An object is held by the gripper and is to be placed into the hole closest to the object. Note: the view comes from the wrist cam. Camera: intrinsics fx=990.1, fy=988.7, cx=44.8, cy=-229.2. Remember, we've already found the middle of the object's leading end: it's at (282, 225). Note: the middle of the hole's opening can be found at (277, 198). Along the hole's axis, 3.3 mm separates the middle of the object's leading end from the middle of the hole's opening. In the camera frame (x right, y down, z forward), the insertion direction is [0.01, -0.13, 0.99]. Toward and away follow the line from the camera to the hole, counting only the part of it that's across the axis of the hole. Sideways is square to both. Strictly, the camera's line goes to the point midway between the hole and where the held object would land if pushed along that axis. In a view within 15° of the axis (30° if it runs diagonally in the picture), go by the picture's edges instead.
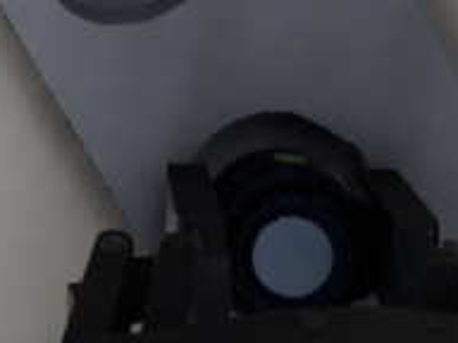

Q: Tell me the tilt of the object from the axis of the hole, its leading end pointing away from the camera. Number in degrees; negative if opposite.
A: 7.5
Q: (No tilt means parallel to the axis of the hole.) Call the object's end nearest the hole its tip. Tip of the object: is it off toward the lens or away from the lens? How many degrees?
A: Away from the lens, 7.5°
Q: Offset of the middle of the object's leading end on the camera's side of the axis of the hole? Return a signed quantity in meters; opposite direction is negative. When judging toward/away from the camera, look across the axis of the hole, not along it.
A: -0.0032
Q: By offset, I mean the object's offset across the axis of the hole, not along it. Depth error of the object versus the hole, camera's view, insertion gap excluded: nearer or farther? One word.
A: farther
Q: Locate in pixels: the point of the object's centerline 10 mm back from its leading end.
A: (295, 251)
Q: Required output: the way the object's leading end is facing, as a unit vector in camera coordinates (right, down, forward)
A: [0.02, 0.00, 1.00]
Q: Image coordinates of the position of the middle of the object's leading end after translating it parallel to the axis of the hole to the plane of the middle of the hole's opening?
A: (278, 215)
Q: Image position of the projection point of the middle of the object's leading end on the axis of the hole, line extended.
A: (281, 208)
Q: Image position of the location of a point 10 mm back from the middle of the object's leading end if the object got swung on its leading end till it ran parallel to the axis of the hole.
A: (295, 258)
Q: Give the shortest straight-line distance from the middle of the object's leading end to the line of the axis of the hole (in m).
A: 0.0034
